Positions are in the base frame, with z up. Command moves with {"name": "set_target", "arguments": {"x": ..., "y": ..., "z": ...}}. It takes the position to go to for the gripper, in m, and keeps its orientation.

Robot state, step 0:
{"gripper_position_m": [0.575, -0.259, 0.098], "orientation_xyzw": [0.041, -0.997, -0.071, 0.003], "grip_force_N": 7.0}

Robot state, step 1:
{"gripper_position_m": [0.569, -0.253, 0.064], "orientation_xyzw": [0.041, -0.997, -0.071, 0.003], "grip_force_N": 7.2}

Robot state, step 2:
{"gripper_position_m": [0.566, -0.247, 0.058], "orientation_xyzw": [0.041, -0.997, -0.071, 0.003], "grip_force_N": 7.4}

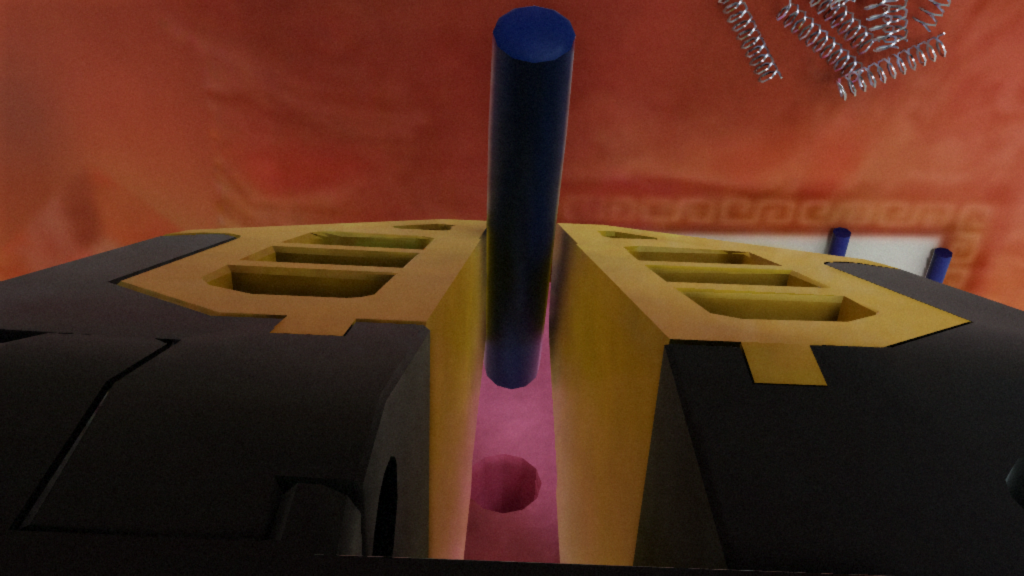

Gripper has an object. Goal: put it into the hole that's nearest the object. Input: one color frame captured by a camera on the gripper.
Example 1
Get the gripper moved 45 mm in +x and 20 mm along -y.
{"name": "set_target", "arguments": {"x": 0.611, "y": -0.267, "z": 0.058}}
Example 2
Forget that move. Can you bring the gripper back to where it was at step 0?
{"name": "set_target", "arguments": {"x": 0.575, "y": -0.259, "z": 0.098}}
